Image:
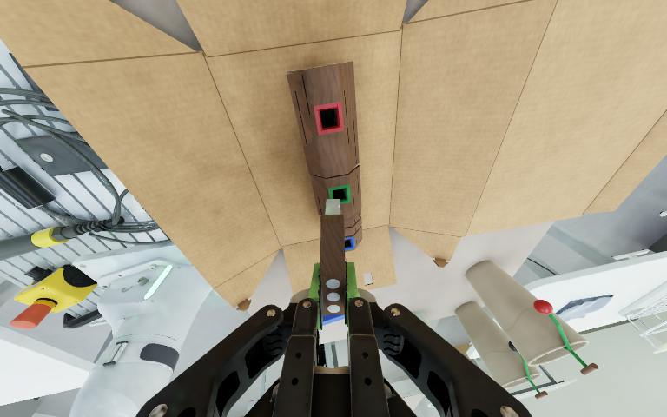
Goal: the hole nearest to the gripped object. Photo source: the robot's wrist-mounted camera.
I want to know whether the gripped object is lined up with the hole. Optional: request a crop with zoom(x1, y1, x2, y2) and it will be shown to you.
zoom(290, 160, 390, 260)
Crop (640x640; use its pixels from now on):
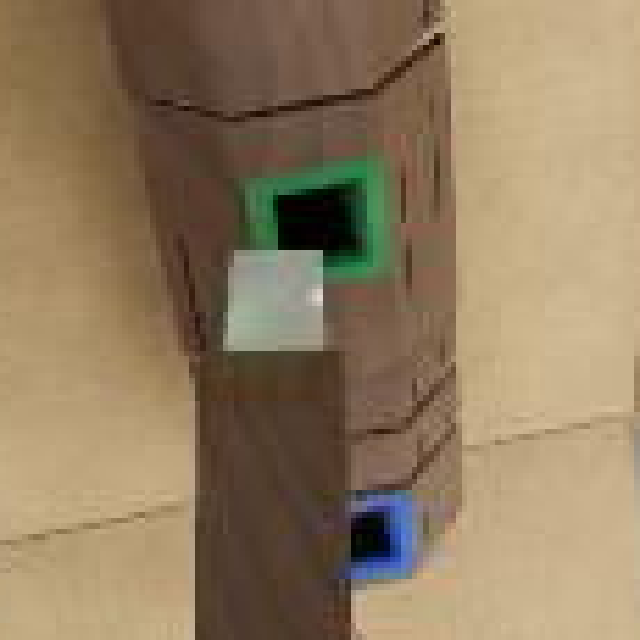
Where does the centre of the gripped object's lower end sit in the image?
(277, 278)
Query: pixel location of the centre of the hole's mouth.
(319, 228)
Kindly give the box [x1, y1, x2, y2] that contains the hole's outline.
[268, 180, 368, 275]
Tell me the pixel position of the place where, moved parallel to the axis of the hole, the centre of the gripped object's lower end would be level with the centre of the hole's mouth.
(259, 220)
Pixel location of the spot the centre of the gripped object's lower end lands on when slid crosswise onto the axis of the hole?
(340, 285)
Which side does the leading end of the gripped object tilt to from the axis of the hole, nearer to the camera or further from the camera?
Further
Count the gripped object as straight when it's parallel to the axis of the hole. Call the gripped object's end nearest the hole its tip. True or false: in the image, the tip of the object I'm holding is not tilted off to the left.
True
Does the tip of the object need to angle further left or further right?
Further left
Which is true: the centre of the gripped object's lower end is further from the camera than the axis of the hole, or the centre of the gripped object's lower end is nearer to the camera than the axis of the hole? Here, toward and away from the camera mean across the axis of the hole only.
Nearer
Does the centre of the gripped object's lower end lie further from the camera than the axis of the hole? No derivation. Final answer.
No
